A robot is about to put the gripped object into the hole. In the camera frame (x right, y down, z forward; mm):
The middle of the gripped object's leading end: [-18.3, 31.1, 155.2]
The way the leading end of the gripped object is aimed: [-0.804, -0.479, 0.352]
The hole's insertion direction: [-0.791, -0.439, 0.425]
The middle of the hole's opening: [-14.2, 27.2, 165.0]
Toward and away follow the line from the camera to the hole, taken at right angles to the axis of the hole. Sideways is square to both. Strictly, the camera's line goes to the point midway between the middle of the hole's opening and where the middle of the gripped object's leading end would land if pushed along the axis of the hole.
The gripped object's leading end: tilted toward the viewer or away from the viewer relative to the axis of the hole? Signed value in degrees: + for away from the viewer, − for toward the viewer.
-5

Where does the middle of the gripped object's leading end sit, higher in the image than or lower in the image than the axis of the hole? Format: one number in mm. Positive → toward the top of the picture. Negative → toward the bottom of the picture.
-7.3

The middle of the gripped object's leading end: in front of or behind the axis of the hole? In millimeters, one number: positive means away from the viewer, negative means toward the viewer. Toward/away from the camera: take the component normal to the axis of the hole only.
-8.2
